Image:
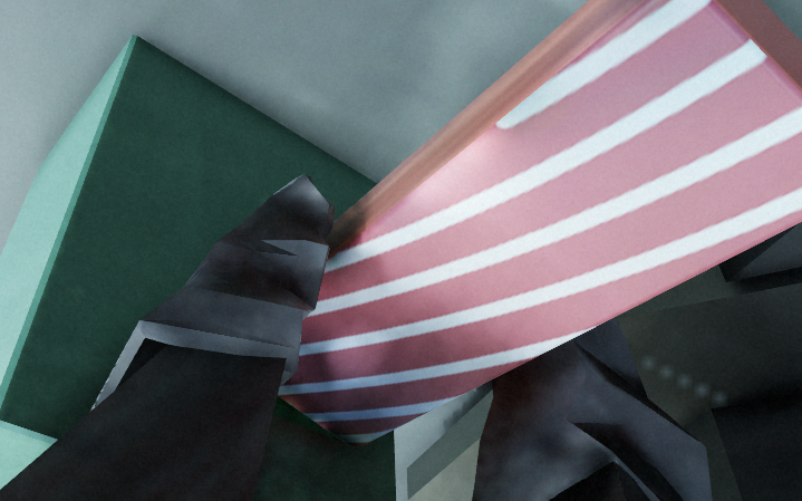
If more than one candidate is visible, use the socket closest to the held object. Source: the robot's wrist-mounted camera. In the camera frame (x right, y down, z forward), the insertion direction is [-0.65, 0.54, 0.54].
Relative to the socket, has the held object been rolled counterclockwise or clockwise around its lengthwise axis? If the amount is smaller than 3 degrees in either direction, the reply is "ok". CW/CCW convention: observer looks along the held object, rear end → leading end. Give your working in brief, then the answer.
Across its leading end, its midline runs from [231, 323] to [366, 419]
Matched to the socket, that would run from [224, 342] to [370, 400]
So it's rolled about 16° clockwise
Answer: clockwise

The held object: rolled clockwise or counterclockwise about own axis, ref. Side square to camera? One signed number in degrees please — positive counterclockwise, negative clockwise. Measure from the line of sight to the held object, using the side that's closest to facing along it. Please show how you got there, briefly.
Across its leading end, its midline runs from [231, 323] to [366, 419]
Square to the camera, that would run from [254, 301] to [348, 445]
So it's rolled about 26° counterclockwise
Answer: +26

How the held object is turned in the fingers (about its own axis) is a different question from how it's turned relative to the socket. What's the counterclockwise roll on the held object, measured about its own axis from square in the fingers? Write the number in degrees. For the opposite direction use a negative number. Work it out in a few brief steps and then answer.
Across its leading end, its midline runs from [231, 323] to [366, 419]
Square in the fingers, that would run from [225, 336] to [369, 406]
So it's rolled about 11° clockwise
Answer: -11

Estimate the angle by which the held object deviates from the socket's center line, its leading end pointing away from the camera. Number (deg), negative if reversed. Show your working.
If it were straight, the held object would be seen about 47° from end-on
It's seen about 38° from end-on
Its rear end leans 47 - 38 = 9° toward the camera, so its leading end points away from the camera
Answer: +9

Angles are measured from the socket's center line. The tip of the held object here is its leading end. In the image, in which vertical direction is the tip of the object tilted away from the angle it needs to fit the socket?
Up

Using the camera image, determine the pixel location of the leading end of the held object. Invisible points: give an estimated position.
[300, 372]

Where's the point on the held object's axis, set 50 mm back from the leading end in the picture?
[553, 202]

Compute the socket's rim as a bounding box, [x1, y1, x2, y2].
[182, 283, 359, 448]

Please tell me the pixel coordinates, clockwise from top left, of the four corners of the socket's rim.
[200, 283], [359, 358], [358, 448], [182, 377]

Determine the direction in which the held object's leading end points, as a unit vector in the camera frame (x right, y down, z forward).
[-0.59, 0.47, 0.66]

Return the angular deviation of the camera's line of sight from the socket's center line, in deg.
46 degrees

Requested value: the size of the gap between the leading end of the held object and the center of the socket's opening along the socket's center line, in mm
2.8 mm

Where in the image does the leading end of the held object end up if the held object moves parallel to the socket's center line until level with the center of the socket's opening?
[289, 381]

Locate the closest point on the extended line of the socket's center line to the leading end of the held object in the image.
[291, 358]

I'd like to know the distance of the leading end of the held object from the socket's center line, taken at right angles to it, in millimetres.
2.5 mm

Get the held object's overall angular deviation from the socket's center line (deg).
9 degrees
